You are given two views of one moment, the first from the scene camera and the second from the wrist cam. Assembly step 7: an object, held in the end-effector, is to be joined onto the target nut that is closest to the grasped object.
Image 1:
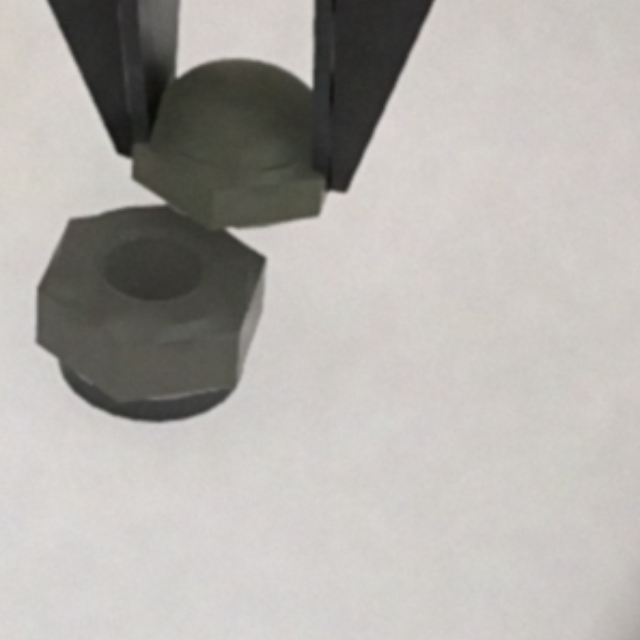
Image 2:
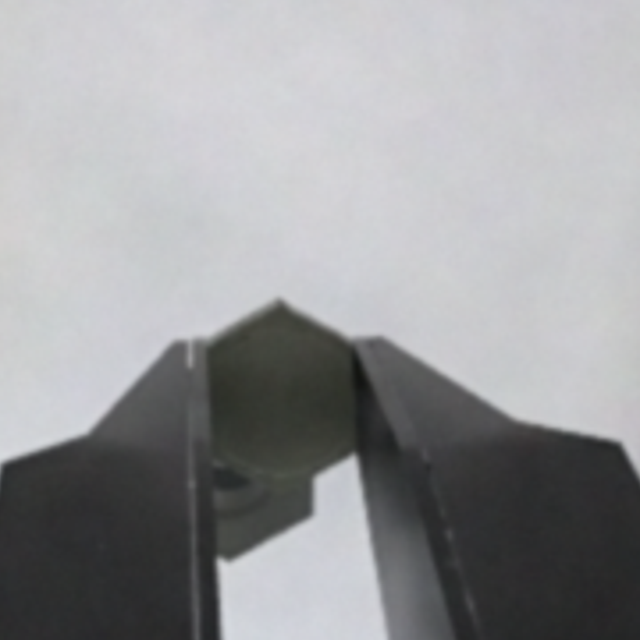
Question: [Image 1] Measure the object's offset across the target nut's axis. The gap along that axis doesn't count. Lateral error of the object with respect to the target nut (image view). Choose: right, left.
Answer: Right

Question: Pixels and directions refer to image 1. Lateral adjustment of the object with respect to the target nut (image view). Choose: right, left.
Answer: Left

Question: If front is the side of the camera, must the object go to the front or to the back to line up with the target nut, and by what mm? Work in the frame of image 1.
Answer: To the front, 6 mm.

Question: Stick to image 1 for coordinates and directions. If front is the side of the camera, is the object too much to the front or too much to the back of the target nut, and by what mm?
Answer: Too much to the back, 6 mm.
